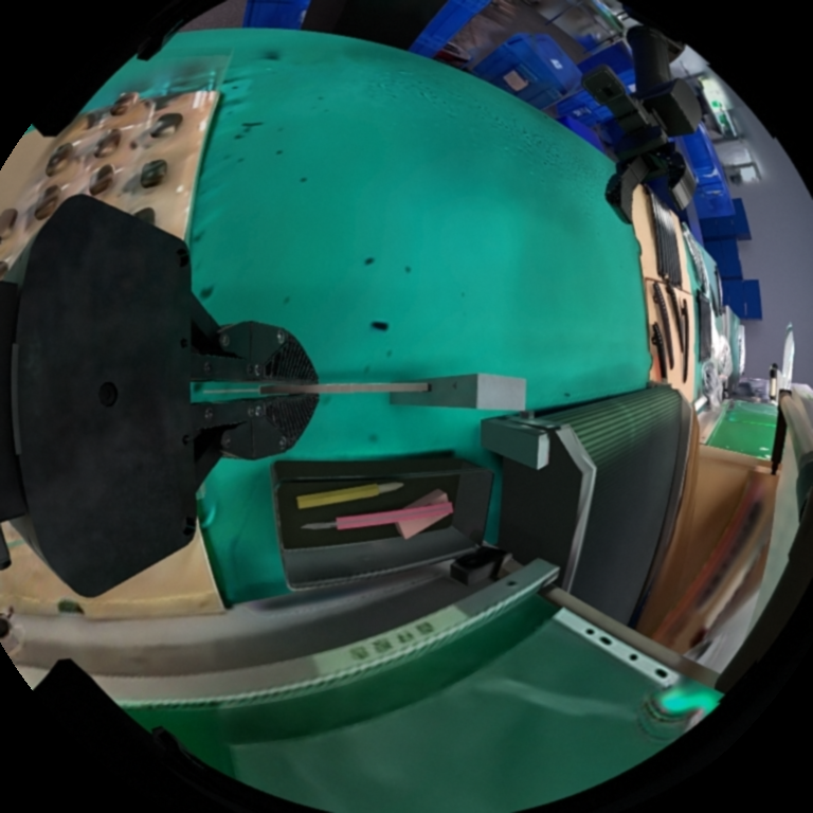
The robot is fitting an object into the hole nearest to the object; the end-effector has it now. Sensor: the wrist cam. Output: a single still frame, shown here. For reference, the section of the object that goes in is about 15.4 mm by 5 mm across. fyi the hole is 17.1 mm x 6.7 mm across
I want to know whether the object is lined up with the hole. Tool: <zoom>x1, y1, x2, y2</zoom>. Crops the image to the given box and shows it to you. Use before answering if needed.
<zoom>350, 320, 470, 440</zoom>
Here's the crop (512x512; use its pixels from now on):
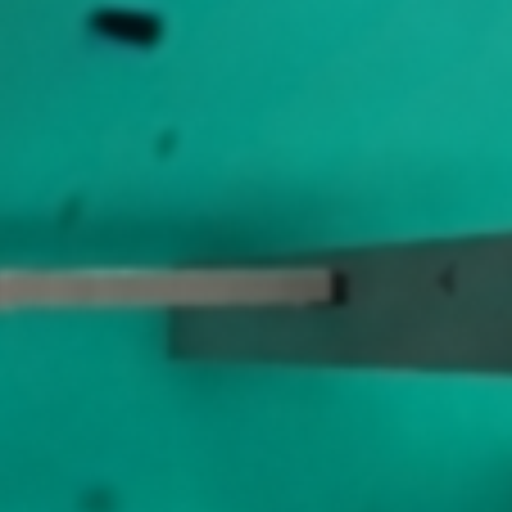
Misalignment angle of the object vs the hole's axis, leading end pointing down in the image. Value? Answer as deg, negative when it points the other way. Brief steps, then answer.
Leading end at (311, 285)
30 mm back along its center line: (142, 287)
If it were straight, that would be at (143, 274)
The difference has a component of 12.7 px down in the image
At about 6.41 px/mm, that's 12.7 / 6.41 = 2.0 mm
Its rear end leans asin(2.0 / 30) = 4° that way, so its leading end points up in the image
Answer: -4
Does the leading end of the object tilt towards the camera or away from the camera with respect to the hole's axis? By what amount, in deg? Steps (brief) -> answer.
If it were straight, the object would be seen about 60° from end-on
It's seen about 61° from end-on
Its rear end leans 61 - 60 = 1° away from the camera, so its leading end points towards the camera
Answer: 1° towards
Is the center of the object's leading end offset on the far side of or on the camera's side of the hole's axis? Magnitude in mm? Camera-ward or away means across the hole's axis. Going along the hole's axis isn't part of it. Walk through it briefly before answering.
Leading end at (311, 285), hole at (321, 286)
Gap along the axis ≈ 3.3 mm
Pushed straight in, it lands at (329, 286)
Its miss has a component of 8.2 px towards the camera
Scale that way ≈ 3.04 px/mm
Offset = 8.2 / 3.04 = 2.7 mm
Answer: 2.7 mm to the camera's side
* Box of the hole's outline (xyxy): [295, 264, 348, 306]
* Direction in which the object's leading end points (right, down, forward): [0.90, -0.03, 0.44]
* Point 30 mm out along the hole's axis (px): (156, 275)
